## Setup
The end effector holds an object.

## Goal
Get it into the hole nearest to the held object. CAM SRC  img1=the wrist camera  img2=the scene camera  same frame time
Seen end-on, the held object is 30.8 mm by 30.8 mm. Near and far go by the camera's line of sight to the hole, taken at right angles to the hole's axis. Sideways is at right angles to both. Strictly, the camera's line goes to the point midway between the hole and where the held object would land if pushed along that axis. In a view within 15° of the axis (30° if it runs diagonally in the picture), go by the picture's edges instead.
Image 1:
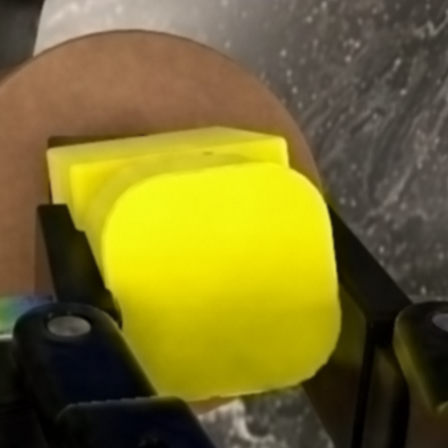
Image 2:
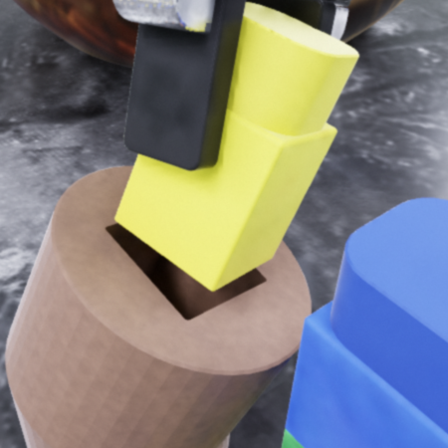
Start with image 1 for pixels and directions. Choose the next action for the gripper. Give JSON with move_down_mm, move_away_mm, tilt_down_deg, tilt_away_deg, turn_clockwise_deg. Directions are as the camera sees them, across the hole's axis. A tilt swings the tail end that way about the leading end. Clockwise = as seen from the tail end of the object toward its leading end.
{"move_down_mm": -0.3, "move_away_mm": 0.3, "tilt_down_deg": -8, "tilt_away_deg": 7, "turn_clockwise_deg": 6}
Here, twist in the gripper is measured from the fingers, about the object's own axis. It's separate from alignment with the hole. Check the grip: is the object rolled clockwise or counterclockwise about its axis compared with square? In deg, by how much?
counterclockwise, 7°
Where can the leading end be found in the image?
[144, 224]
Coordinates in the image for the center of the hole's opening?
[138, 223]
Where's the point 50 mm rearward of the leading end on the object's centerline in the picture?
[211, 274]
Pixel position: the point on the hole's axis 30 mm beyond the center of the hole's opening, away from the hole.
[191, 218]
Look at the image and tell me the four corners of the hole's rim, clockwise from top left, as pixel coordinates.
[47, 136], [220, 133], [229, 311], [53, 317]
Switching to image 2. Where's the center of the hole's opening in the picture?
[188, 254]
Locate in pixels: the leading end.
[195, 239]
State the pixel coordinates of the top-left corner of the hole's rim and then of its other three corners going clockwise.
[103, 227], [189, 200], [267, 280], [186, 321]
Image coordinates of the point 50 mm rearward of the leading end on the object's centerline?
[279, 51]
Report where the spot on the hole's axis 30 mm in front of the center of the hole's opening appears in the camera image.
[239, 164]
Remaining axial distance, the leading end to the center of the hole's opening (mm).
5 mm
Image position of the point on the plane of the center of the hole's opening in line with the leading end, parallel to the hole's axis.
[188, 253]
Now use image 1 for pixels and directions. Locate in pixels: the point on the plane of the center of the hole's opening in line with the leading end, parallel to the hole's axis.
[136, 225]
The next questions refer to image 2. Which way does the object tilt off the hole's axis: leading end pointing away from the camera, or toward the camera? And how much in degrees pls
toward, 9°
